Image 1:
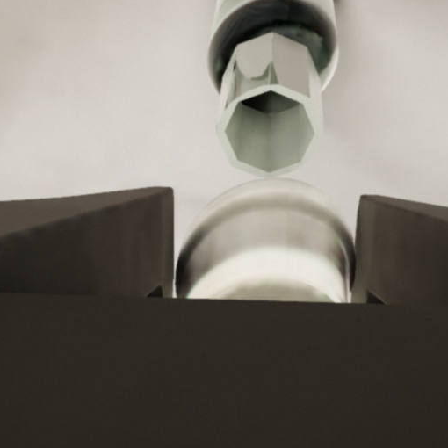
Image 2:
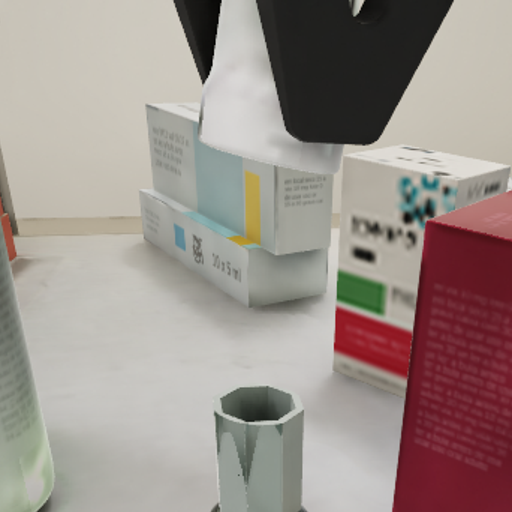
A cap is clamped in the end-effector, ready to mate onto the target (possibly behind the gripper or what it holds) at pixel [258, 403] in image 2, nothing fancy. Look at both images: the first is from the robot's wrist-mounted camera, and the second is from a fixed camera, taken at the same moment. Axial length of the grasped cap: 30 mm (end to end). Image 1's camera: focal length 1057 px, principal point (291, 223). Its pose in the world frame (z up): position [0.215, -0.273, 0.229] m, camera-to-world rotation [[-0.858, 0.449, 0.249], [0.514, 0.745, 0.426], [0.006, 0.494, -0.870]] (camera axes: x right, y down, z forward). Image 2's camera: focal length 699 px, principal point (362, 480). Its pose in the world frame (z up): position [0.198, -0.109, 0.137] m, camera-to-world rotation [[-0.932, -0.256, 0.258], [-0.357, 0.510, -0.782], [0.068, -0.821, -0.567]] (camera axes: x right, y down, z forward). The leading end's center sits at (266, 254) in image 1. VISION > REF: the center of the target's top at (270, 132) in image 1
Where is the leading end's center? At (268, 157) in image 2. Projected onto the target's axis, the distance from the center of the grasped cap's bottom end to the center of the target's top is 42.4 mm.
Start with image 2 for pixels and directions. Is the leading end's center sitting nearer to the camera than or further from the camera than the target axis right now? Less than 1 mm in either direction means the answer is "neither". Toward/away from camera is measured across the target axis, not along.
further
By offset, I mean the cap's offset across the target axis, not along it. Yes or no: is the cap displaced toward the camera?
No
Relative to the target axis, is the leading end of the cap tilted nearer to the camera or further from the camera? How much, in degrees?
5° nearer
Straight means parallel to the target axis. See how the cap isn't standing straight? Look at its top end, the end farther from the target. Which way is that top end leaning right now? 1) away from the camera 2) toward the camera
1
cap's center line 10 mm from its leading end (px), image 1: (265, 284)
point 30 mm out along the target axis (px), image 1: (267, 224)
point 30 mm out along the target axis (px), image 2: (255, 241)
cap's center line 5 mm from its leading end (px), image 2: (273, 122)
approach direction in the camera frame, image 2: [-0.07, 0.82, 0.57]
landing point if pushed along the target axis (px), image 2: (270, 399)
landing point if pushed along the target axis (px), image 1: (270, 117)
